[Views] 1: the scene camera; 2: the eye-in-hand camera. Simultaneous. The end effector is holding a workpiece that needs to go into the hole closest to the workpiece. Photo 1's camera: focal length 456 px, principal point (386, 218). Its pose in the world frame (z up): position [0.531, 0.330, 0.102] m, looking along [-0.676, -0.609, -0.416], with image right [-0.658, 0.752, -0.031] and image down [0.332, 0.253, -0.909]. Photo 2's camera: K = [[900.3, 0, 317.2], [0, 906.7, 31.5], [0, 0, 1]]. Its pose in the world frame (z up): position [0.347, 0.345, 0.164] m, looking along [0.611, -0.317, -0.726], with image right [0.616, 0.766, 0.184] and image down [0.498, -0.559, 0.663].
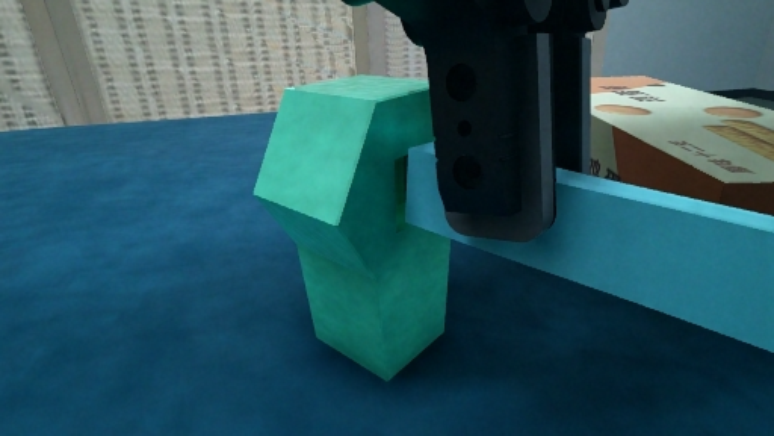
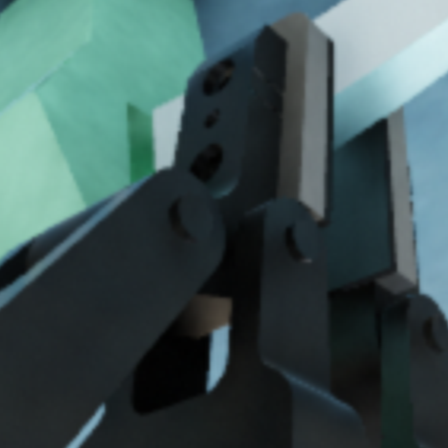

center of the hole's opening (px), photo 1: (416, 187)
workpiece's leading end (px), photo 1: (426, 179)
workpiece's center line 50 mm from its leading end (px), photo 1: (635, 239)
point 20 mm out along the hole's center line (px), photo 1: (482, 205)
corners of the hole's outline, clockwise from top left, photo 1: (394, 159), (436, 143), (435, 211), (396, 233)
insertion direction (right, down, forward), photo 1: [-0.75, -0.25, 0.61]
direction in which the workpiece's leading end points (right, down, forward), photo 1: [-0.74, -0.28, 0.61]
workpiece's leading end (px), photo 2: (187, 170)
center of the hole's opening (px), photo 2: (165, 164)
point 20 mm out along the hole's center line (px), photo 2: (247, 104)
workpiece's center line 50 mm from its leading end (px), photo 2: (416, 5)
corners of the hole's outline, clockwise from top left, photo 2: (126, 101), (194, 142), (204, 229), (130, 190)
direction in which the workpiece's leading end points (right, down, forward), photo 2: [-0.77, 0.57, 0.29]
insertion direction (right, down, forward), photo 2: [-0.77, 0.56, 0.32]
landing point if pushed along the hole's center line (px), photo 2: (170, 182)
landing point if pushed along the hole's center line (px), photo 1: (414, 176)

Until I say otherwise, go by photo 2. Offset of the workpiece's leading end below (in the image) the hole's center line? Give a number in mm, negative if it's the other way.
+3.2

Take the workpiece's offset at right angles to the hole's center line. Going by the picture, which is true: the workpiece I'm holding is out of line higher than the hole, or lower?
lower

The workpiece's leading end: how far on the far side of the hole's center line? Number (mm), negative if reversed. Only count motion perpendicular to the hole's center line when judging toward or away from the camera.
-2.0

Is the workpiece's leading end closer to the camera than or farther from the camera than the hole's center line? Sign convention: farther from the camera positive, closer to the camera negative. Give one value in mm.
-2.0

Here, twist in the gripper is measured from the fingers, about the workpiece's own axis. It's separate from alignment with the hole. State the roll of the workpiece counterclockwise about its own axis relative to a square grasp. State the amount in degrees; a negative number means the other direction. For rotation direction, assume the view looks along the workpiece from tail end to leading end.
+2

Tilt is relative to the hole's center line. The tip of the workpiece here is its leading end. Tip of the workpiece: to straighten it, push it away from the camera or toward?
Away

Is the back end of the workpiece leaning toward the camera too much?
No

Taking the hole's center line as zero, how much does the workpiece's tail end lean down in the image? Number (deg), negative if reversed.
0

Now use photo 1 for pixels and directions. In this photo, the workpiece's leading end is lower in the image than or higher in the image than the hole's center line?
higher

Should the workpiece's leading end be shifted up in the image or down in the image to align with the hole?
down
